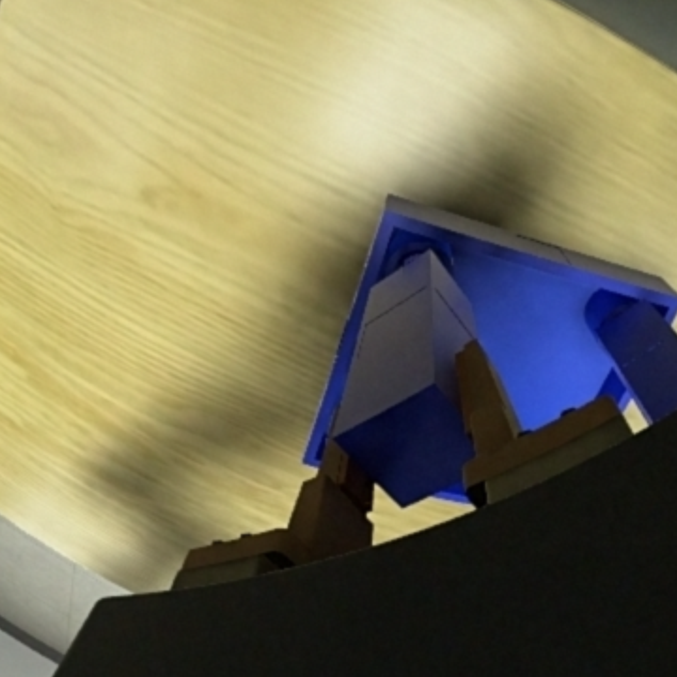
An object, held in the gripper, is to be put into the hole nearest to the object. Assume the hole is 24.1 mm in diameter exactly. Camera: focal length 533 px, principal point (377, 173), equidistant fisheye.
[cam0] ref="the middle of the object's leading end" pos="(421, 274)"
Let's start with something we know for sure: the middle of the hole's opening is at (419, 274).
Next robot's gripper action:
Swing the object's tail end 2 deg away from the camera, pivoting on its leading end. Move the object 0.6 mm left and 1.8 mm away from the camera. Then guide it straight in.
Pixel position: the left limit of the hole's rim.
(393, 274)
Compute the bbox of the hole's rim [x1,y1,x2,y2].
[393, 249, 446, 298]
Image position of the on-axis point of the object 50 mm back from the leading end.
(420, 323)
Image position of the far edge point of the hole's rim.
(420, 298)
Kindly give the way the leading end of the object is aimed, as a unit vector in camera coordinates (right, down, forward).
[0.08, -0.17, 0.98]
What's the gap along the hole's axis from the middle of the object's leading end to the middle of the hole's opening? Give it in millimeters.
4.7 mm
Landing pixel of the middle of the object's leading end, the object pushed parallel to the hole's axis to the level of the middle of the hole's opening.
(421, 270)
